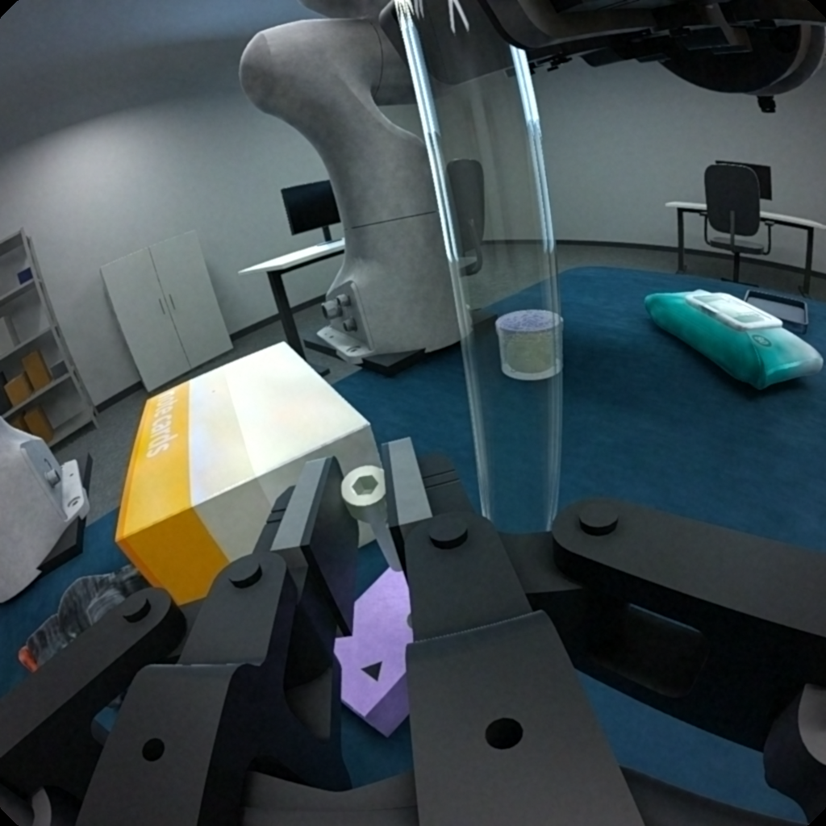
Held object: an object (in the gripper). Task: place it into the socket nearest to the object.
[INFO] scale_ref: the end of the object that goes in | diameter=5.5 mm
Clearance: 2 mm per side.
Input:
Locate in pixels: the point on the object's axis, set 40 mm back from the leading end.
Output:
x=366, y=489

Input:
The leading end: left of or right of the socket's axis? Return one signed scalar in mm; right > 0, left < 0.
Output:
-0.3

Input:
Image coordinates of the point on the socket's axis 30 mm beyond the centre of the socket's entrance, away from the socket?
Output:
x=403, y=573

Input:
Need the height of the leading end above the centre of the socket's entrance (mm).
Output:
32.3 mm

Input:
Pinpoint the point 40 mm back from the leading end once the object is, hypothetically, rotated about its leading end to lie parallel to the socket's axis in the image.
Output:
x=365, y=465

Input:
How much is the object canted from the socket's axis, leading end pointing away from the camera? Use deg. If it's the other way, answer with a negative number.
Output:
12

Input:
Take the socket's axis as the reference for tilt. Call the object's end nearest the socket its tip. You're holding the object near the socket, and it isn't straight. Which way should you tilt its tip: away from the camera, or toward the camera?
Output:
toward

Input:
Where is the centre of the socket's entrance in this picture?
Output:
x=419, y=619

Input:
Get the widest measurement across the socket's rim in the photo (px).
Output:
26 px

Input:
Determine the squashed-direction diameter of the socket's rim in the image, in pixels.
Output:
21 px

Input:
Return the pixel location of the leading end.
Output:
x=398, y=564

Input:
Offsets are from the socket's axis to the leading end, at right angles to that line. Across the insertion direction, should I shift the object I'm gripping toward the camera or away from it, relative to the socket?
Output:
I should shift it toward the camera.

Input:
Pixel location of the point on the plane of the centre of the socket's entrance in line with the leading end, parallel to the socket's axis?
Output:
x=417, y=615

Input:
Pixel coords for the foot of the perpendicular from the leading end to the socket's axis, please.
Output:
x=401, y=568
